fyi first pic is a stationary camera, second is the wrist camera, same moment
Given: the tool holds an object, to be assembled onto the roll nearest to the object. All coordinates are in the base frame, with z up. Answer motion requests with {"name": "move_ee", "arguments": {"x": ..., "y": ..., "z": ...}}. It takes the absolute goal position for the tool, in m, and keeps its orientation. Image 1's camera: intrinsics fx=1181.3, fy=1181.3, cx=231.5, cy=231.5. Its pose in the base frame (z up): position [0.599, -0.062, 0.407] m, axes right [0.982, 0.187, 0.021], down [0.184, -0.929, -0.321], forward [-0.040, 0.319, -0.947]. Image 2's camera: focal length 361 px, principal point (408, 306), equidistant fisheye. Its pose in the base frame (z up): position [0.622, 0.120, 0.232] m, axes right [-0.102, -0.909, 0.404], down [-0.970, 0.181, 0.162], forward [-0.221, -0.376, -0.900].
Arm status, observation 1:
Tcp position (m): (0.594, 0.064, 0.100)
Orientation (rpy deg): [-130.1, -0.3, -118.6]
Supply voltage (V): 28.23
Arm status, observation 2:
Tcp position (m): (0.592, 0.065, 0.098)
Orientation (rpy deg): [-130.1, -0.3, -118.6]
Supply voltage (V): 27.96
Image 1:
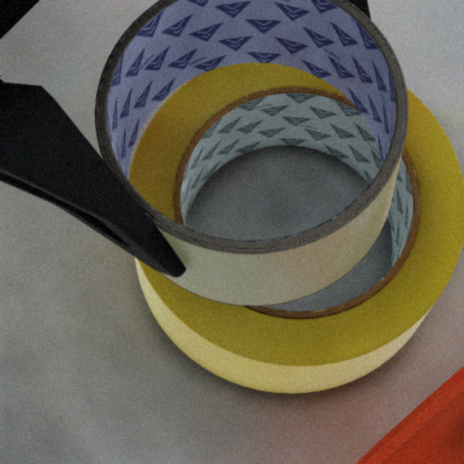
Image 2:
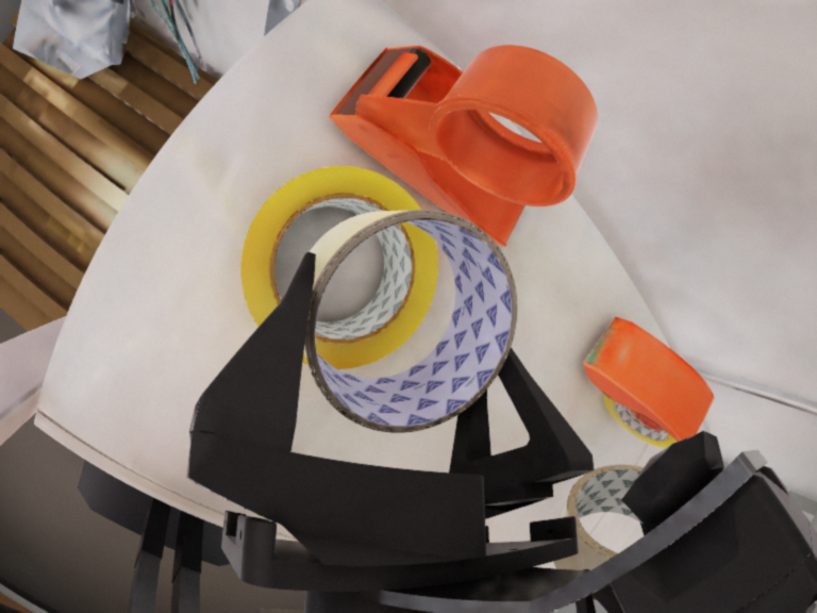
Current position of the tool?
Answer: (0.592, 0.065, 0.098)
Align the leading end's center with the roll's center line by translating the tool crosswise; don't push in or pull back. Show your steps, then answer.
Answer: Now at (0.592, 0.065, 0.098)
Move by (0.014, 0.007, 0.000)
x: 0.592 + 0.014 = 0.606
y: 0.065 + 0.007 = 0.072
z: 0.098 + 0.000 = 0.098
Answer: {"name": "move_ee", "arguments": {"x": 0.606, "y": 0.072, "z": 0.098}}
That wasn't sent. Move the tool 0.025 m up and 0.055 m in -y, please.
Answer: {"name": "move_ee", "arguments": {"x": 0.592, "y": 0.010, "z": 0.123}}
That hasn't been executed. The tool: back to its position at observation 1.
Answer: {"name": "move_ee", "arguments": {"x": 0.594, "y": 0.064, "z": 0.100}}
